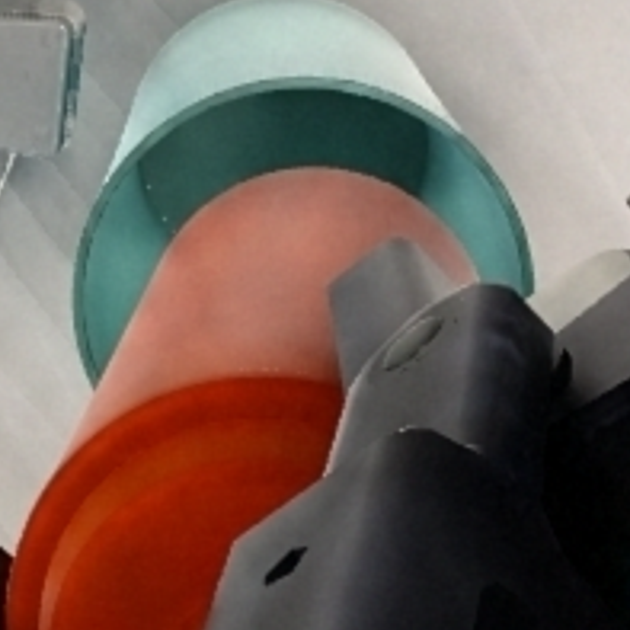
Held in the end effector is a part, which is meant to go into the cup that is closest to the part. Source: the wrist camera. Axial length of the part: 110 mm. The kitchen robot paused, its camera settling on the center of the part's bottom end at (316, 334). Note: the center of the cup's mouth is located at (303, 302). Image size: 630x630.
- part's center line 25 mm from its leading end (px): (305, 401)
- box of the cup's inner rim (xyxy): [84, 89, 523, 508]
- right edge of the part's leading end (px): (488, 313)
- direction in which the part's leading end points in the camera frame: [0.10, -0.15, 0.98]
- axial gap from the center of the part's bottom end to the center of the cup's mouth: 11.0 mm
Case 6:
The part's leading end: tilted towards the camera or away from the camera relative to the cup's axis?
away
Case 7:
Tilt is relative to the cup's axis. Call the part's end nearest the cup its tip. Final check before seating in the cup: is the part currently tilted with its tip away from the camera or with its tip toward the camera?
It is tilted with its tip 5.6° away from the camera.
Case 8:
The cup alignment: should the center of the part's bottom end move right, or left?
left
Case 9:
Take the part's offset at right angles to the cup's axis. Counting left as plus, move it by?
0.8 mm
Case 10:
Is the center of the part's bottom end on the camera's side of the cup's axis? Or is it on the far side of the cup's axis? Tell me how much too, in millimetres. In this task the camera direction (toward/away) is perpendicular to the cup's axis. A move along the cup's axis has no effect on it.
0.1 mm to the camera's side
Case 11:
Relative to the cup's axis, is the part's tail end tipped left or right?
left
